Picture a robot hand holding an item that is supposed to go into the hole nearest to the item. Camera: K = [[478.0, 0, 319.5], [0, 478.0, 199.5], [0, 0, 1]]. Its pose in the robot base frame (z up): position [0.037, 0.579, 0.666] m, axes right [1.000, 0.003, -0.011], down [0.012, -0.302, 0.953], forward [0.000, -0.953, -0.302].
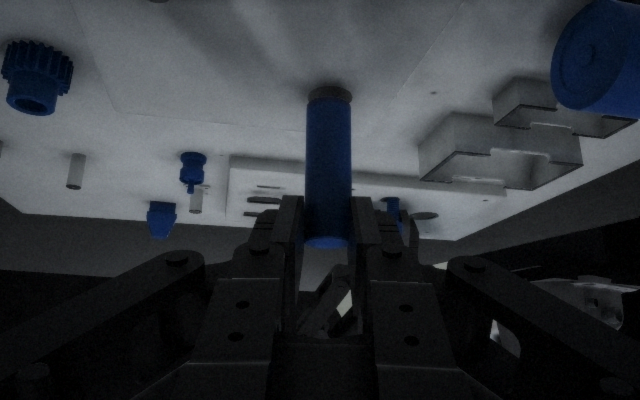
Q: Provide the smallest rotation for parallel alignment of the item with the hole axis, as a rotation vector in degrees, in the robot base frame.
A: [0, 0, 0]
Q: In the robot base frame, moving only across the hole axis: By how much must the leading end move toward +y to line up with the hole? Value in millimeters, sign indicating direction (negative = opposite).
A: -5.8
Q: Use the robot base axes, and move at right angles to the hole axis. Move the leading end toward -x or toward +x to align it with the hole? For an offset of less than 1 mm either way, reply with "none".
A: none
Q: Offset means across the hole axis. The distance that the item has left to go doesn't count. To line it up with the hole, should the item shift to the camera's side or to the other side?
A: the other side
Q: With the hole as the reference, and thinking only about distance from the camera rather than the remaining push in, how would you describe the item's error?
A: Closer to the camera than the target
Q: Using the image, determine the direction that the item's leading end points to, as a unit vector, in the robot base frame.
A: [0.00, 0.00, -1.00]
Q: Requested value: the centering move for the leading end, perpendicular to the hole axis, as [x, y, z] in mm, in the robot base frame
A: [0.6, -5.8, 0.0]
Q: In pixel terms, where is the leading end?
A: [328, 106]
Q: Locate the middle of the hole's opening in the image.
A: [330, 98]
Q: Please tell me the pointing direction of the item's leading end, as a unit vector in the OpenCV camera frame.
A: [0.02, -0.95, 0.30]
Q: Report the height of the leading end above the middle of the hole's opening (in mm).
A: 6.8
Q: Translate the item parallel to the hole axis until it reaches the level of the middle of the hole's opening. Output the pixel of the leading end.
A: [328, 90]
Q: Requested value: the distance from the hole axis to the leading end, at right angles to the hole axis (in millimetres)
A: 5.9
